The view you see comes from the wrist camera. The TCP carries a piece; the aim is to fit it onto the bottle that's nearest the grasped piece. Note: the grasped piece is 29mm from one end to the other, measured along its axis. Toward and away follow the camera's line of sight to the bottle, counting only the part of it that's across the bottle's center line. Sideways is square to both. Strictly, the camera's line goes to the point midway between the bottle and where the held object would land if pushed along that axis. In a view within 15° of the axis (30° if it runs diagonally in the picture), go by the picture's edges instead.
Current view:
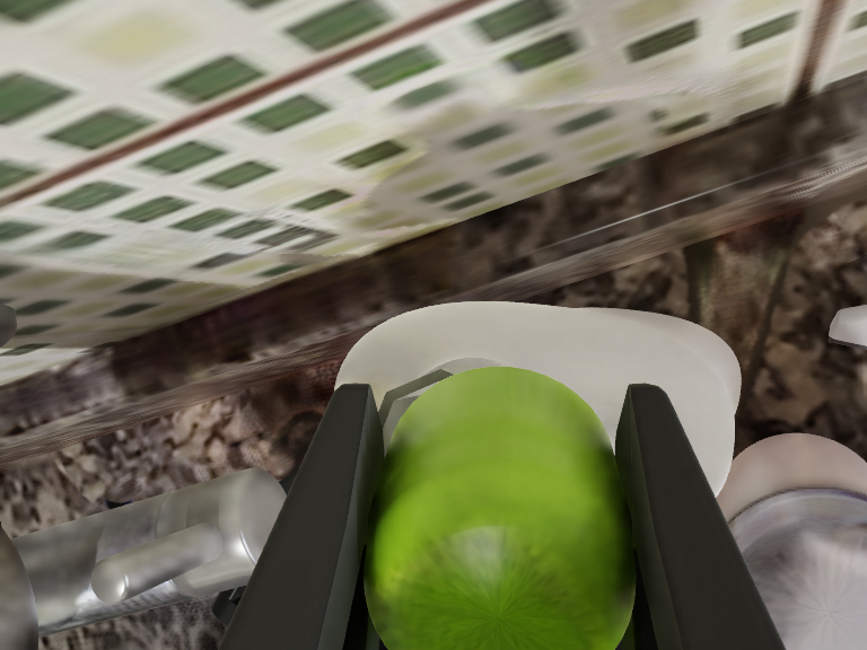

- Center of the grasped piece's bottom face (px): [499, 472]
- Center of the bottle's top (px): [441, 451]
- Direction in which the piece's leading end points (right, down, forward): [0.07, -0.27, 0.96]
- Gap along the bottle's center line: 9.5 mm
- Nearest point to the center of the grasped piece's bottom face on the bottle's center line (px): [417, 462]

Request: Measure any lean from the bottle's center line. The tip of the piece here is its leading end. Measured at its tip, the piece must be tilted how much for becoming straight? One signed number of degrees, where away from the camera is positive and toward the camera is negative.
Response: -4°

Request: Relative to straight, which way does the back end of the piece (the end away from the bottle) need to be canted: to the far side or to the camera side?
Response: Far side

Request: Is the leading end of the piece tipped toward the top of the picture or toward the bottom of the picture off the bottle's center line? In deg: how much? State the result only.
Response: Up, 20°

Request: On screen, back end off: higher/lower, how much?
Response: Lower, 20°

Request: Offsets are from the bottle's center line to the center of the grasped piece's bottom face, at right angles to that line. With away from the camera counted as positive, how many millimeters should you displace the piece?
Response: 8.5 mm

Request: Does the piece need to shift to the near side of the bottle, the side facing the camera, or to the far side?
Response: far
